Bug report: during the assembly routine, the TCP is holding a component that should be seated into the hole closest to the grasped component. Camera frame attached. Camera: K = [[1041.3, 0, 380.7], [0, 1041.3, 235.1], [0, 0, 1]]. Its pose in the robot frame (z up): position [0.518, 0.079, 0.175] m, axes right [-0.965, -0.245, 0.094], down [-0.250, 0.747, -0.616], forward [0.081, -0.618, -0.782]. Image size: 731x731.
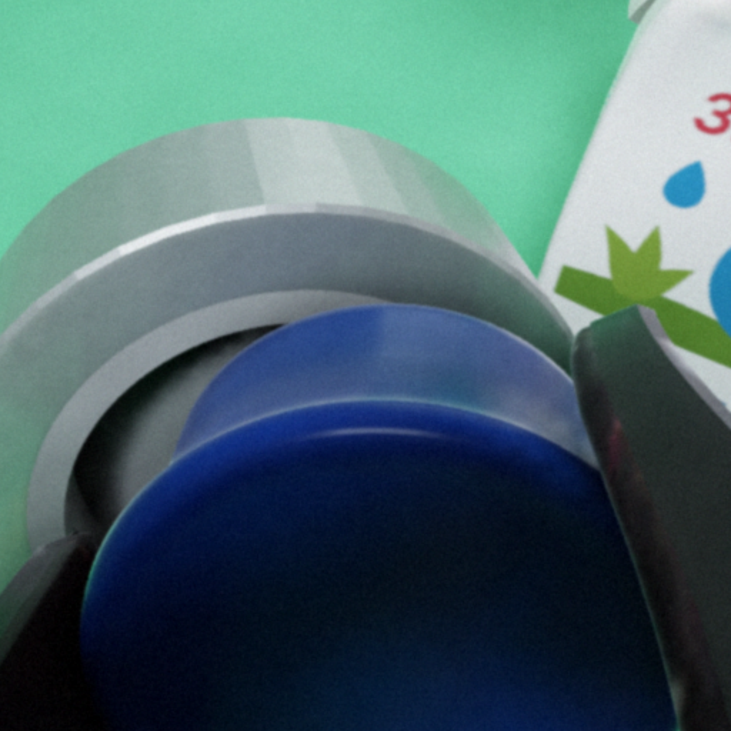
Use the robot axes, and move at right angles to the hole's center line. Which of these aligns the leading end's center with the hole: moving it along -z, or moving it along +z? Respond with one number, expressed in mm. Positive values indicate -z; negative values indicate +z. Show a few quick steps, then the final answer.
Move right ≈ -10.5 mm, along [-0.86, -0.48, 0.16]
Move farther from the camera ≈ 4.3 mm, along [-0.34, 0.31, -0.89]
z: -10.5 × 0.16 + 4.3 × -0.89 = -5.5 mm
=> 5.5
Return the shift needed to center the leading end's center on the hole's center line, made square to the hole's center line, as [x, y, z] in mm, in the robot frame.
[7.6, 6.4, -5.5]
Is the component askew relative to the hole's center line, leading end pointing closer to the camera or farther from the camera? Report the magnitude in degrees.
5° farther
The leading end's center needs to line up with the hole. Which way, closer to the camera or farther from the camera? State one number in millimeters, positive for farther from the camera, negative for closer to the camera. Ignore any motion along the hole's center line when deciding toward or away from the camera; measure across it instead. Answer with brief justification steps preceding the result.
Leading end at [392, 495], hole at [288, 507]
Gap along the axis ≈ 7.2 mm
Pushed straight in, it lands at [378, 449]
Its miss has a component of 32.2 px closer to the camera
Scale that way ≈ 7.44 px/mm
Offset = 32.2 / 7.44 = 4.3 mm
=> 4.3
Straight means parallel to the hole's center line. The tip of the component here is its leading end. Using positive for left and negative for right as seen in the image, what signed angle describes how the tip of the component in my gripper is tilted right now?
-13°
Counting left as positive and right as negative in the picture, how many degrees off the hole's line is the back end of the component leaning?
13°
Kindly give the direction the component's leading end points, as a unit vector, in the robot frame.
[0.14, -0.88, -0.46]
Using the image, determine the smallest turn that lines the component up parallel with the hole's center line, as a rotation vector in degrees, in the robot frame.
[0, -7, 13]
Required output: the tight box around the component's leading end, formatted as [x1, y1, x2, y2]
[175, 300, 613, 659]
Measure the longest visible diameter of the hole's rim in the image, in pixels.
437
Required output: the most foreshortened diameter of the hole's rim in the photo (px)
332
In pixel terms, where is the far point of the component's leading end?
[425, 658]
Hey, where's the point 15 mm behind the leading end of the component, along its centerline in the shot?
[387, 607]
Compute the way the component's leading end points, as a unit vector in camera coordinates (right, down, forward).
[0.04, -0.40, 0.91]
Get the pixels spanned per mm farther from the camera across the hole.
7.3
